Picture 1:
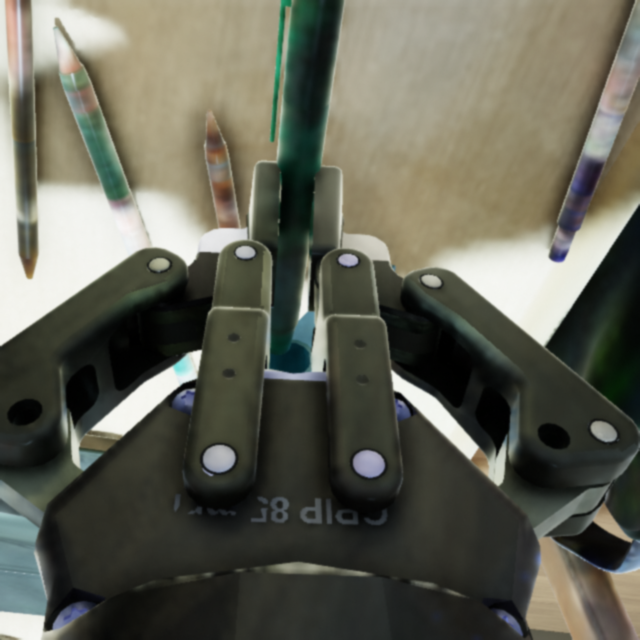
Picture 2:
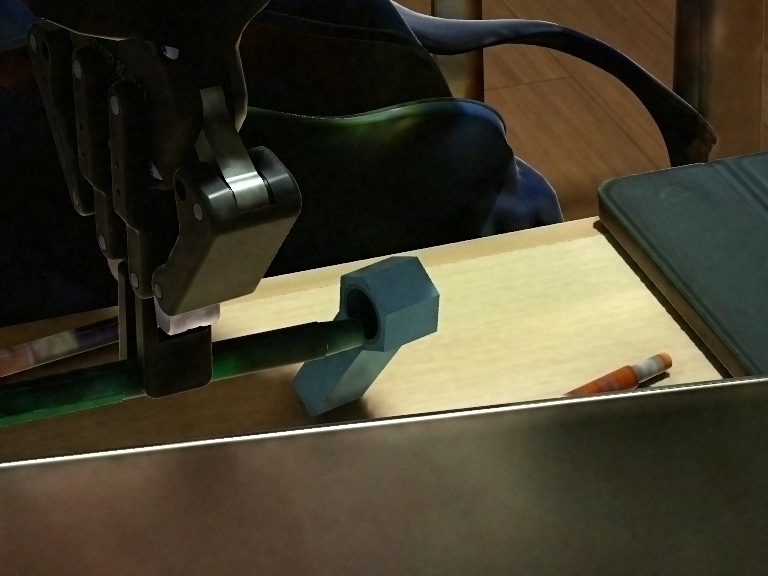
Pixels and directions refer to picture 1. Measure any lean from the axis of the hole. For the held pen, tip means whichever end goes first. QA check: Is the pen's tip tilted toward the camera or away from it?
The tip is tilted 6° away from the camera.
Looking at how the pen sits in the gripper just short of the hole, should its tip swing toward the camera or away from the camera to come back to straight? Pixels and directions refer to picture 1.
Its tip should swing 6° toward the camera.
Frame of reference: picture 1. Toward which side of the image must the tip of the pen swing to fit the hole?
Right
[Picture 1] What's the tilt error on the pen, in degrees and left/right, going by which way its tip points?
8° left
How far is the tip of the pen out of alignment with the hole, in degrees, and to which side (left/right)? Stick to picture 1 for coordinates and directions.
8 degrees, left
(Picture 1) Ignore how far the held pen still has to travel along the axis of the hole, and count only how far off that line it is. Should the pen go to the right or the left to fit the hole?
It should go to the right.
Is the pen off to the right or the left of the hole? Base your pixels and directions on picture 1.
It's off to the left.
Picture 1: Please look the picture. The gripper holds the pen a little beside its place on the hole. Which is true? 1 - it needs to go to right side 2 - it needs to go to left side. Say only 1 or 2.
1
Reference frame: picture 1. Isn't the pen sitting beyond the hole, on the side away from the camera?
Yes
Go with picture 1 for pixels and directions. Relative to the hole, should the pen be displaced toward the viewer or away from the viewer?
Toward the viewer
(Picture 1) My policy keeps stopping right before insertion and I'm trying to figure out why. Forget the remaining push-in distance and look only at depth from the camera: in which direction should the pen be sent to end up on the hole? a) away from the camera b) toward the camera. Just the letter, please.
b
